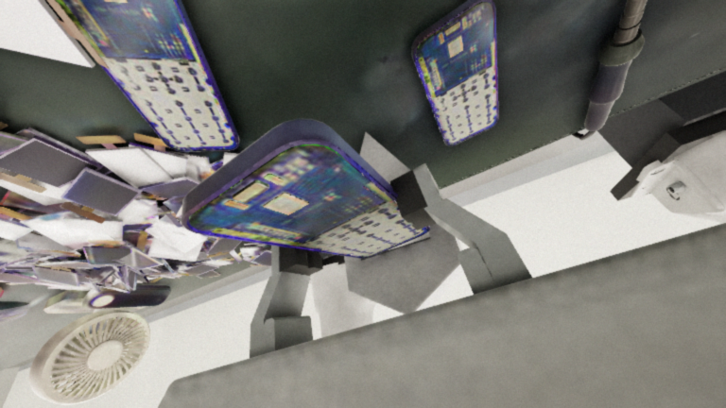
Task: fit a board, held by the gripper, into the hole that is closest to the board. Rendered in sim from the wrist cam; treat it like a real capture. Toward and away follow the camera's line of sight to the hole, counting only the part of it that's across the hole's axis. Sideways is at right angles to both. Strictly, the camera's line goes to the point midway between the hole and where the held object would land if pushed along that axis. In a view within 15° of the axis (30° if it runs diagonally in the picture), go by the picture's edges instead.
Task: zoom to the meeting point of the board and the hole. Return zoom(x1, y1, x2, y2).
zoom(200, 80, 500, 380)
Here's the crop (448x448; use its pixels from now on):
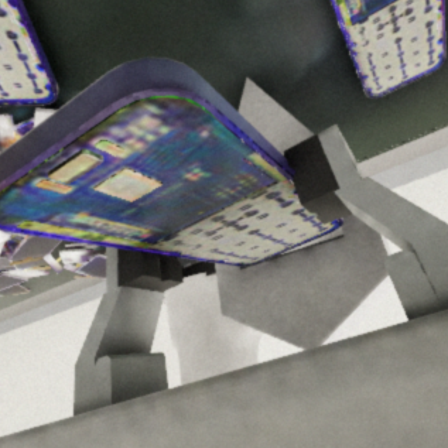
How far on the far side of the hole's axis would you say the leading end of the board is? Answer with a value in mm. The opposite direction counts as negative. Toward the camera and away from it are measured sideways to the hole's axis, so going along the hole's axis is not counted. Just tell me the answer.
-2
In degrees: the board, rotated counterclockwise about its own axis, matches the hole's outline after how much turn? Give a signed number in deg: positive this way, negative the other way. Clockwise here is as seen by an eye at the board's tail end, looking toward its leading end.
-5
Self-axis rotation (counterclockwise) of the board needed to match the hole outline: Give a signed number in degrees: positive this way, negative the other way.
-5
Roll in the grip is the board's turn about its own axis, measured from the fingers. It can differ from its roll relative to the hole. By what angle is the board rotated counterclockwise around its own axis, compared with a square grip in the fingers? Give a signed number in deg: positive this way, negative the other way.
1
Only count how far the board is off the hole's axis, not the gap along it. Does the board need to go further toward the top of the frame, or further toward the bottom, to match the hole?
Further toward the bottom
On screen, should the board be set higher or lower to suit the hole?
lower
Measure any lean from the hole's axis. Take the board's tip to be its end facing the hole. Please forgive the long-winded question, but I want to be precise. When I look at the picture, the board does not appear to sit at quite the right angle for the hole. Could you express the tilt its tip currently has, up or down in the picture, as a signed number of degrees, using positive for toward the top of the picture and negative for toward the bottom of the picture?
+3°
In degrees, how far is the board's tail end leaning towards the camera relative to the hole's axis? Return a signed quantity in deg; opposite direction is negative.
3
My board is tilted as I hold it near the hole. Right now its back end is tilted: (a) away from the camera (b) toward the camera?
b
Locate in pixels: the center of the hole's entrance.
(286, 243)
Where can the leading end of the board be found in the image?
(292, 239)
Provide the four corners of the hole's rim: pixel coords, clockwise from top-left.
(236, 249), (337, 215), (344, 236), (240, 269)
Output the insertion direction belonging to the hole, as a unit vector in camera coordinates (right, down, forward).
[0.48, 0.35, 0.81]
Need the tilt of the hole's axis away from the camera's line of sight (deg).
25°
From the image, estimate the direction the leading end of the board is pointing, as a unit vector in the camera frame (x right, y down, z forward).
[0.46, 0.28, 0.84]
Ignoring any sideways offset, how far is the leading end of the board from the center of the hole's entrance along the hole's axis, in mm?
2 mm
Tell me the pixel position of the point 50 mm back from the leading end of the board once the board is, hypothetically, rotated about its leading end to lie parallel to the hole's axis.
(235, 205)
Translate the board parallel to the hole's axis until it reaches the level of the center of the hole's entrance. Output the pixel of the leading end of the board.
(294, 240)
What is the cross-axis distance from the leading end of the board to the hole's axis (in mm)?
4 mm
